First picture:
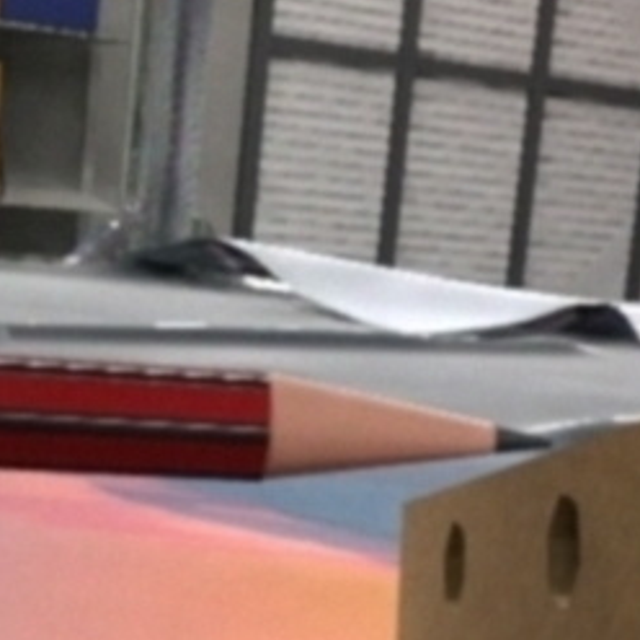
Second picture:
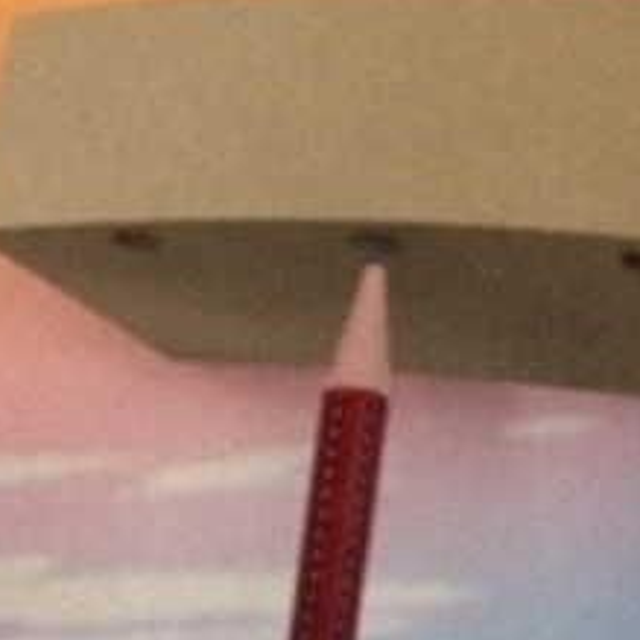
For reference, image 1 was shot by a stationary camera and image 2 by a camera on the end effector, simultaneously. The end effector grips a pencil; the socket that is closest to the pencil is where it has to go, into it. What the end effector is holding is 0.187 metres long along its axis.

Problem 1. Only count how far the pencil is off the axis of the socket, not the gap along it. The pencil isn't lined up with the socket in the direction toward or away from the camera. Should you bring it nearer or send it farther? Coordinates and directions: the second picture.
Farther
